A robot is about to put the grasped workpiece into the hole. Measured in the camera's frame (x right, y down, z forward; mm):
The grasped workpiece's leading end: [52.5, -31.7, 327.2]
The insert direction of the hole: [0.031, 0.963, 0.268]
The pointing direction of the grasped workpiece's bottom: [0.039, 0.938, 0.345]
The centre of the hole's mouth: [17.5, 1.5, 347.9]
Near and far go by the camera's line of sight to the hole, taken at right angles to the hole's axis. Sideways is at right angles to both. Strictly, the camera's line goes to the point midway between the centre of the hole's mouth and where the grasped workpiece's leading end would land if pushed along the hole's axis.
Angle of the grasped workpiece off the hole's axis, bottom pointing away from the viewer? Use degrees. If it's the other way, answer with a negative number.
+5

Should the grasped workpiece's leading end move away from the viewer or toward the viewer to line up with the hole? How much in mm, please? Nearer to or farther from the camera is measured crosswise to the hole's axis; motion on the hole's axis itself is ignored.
away, 7.4 mm

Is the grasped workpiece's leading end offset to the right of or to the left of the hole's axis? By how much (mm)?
right, 37.0 mm
